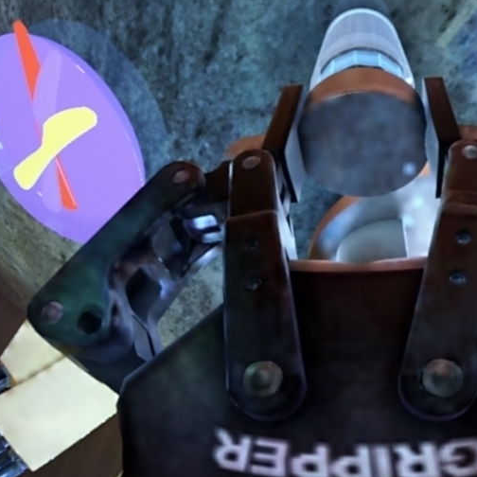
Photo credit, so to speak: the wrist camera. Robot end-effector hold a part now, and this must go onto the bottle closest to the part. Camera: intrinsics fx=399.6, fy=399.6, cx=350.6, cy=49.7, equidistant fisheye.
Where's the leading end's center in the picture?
x=363, y=122
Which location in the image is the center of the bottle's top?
x=362, y=107
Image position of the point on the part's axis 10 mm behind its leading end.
x=363, y=139
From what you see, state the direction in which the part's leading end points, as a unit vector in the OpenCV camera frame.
[0.04, -0.41, 0.91]
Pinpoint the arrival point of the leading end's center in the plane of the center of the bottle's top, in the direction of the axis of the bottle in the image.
x=363, y=107
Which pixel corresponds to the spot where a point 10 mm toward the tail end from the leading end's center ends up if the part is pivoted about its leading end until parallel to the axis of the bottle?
x=363, y=136
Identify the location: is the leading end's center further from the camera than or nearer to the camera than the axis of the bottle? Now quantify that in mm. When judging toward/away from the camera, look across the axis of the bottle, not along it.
Further, 0.1 mm
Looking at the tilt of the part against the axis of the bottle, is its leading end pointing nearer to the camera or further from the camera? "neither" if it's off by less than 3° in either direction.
Nearer
